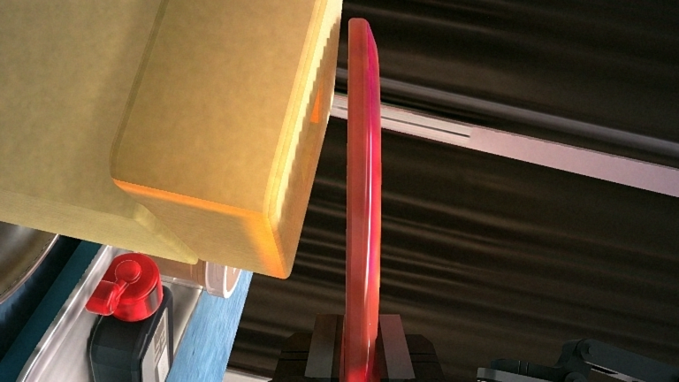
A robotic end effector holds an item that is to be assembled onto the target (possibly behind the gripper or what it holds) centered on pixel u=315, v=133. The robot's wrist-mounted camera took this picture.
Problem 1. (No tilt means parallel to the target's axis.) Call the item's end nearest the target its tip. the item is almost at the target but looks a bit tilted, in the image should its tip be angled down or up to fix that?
its tip should be angled up.
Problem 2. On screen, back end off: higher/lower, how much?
Higher, 11°
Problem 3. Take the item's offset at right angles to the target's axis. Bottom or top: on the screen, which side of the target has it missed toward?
bottom
